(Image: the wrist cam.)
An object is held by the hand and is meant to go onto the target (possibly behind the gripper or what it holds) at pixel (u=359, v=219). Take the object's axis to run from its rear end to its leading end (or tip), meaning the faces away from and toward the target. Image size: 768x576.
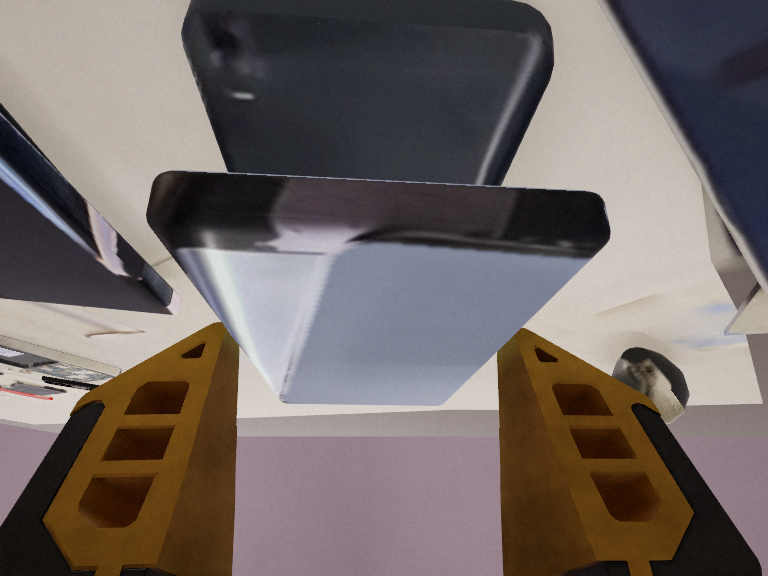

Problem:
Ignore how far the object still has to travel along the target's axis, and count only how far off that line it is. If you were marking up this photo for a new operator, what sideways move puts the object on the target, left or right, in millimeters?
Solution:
Left, 4.8 mm

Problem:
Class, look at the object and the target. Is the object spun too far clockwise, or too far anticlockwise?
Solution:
clockwise

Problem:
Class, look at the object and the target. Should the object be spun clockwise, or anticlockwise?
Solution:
anticlockwise

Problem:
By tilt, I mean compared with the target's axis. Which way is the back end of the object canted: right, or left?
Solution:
It's canted right.

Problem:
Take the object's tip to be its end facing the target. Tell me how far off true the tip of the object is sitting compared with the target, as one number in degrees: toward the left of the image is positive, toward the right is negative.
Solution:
6°
